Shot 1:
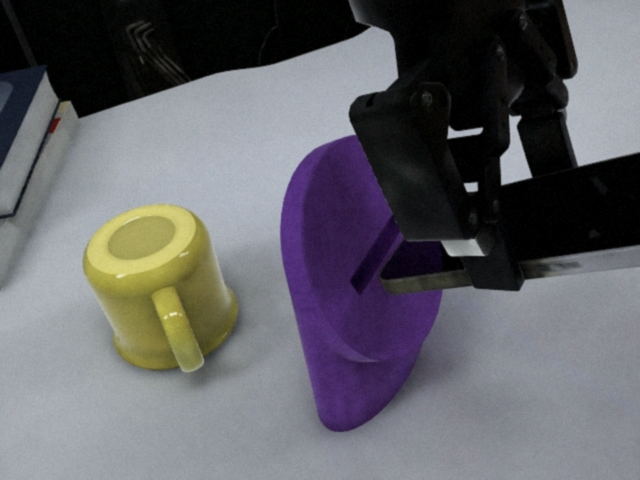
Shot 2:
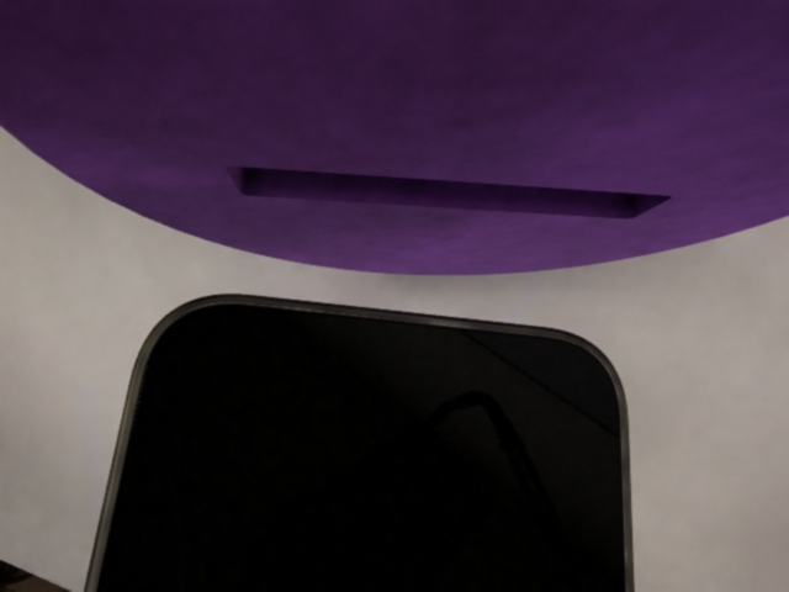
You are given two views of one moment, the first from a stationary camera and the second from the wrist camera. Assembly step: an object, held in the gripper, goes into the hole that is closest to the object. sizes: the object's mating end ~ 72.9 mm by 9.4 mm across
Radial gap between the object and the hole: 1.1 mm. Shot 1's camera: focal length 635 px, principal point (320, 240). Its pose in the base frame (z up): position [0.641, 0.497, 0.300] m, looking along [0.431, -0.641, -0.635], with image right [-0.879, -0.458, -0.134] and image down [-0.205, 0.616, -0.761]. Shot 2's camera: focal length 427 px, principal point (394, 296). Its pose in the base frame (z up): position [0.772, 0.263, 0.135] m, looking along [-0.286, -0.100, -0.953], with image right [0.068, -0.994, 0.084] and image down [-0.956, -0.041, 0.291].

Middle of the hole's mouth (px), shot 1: (382, 245)
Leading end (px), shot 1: (405, 247)
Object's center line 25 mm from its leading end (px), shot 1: (442, 240)
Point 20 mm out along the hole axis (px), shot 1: (410, 240)
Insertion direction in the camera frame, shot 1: [-0.73, 0.16, 0.67]
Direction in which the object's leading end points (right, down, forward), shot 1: [-0.67, 0.15, 0.73]
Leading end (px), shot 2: (399, 315)
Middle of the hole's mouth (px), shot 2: (452, 195)
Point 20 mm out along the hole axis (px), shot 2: (452, 307)
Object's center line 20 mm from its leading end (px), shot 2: (388, 445)
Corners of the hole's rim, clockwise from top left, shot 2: (223, 165), (674, 196), (631, 219), (242, 195)
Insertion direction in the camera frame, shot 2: [0.02, -0.99, 0.17]
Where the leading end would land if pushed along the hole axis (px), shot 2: (401, 187)
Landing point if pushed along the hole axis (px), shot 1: (373, 252)

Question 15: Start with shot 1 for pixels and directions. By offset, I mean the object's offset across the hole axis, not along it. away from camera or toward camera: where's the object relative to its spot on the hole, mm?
toward camera, 9 mm

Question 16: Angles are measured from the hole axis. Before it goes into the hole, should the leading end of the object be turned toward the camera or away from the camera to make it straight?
toward

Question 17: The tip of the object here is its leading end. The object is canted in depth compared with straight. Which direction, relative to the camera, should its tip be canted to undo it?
Toward the camera

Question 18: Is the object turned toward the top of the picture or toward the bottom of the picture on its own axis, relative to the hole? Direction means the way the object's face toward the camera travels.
Up

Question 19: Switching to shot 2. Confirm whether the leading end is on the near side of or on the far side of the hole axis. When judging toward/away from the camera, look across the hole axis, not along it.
Near side

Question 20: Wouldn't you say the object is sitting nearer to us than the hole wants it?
Yes
